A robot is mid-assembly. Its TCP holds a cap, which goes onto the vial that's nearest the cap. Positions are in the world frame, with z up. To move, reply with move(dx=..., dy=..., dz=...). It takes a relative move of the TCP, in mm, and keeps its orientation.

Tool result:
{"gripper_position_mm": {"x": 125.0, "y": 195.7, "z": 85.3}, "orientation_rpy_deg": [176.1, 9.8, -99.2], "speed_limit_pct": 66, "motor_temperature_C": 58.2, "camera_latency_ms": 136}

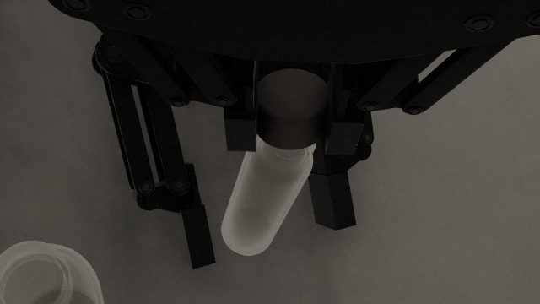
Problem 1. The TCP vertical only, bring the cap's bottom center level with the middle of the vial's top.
move(dx=0.0, dy=0.0, dz=-3.6)
